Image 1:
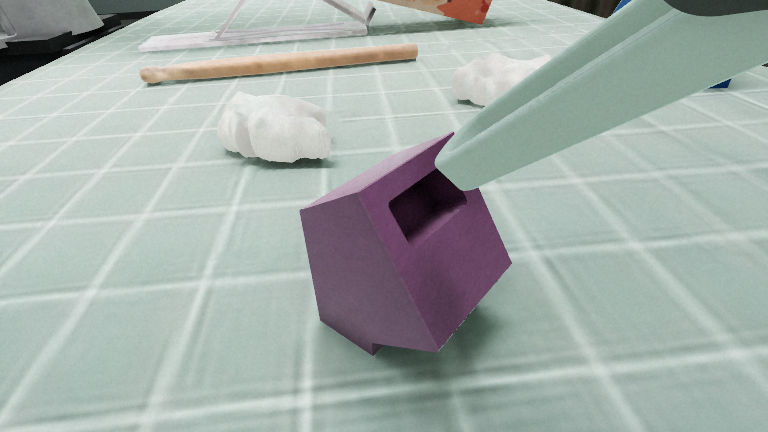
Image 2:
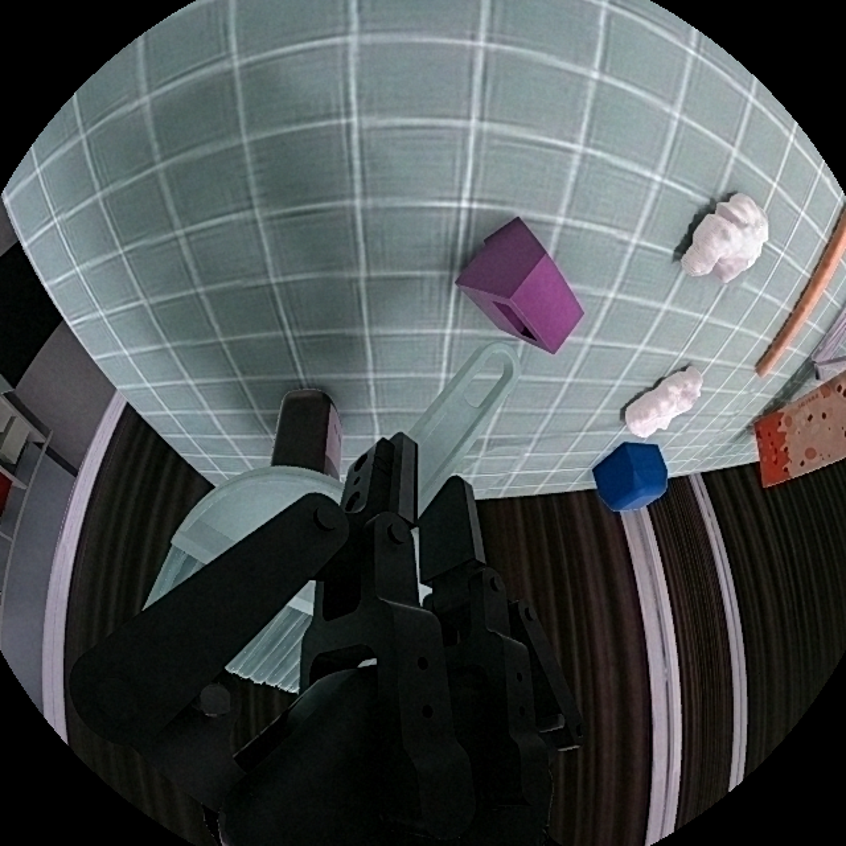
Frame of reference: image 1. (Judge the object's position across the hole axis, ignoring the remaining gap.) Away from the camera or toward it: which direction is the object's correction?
Away from the camera.
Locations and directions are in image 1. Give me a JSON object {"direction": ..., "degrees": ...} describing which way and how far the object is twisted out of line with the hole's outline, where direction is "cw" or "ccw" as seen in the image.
{"direction": "ccw", "degrees": 14.4}
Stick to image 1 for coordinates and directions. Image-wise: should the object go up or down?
Down
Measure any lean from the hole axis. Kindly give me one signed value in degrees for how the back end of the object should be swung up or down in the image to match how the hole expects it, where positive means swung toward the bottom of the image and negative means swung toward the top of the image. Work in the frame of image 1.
+7.9°
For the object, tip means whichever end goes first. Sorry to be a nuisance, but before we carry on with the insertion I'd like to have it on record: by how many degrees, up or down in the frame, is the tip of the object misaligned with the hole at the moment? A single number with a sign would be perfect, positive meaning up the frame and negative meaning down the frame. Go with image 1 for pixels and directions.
-7.9°
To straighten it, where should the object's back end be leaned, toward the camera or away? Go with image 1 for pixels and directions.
It should be leaned away from the camera.
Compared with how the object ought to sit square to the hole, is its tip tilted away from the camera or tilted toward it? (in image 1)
Away from the camera
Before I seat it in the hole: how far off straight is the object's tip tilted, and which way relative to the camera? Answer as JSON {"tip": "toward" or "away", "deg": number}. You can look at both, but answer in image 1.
{"tip": "away", "deg": 10.8}
